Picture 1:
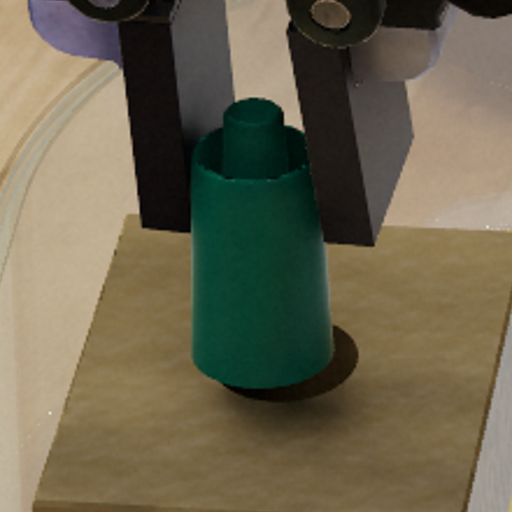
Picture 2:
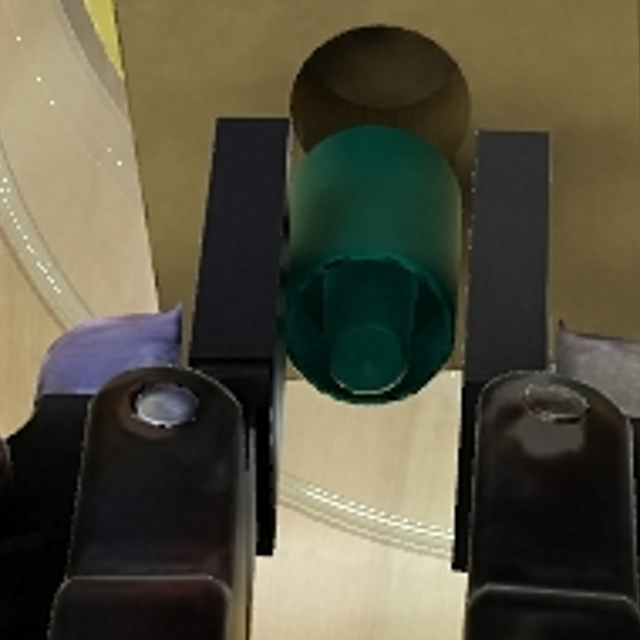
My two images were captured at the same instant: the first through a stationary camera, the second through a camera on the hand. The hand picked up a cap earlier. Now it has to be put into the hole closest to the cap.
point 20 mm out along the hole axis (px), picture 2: (376, 192)
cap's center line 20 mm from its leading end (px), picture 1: (257, 219)
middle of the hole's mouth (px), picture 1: (284, 358)
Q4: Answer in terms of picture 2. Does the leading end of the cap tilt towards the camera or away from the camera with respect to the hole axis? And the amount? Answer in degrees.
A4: 5 degrees away
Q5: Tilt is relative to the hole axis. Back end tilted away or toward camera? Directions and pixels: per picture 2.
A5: toward
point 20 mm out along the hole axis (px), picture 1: (276, 234)
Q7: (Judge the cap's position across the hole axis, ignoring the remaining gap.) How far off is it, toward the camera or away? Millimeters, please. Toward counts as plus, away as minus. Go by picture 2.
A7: -8 mm
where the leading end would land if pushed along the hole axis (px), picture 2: (375, 177)
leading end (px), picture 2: (374, 206)
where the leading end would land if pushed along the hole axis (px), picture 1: (265, 394)
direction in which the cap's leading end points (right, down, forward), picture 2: [0.04, -0.39, 0.92]
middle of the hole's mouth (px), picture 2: (380, 109)
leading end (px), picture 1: (262, 351)
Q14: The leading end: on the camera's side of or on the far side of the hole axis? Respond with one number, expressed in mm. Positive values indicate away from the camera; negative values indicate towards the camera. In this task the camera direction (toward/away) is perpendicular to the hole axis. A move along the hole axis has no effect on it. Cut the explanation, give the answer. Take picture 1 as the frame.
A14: -8
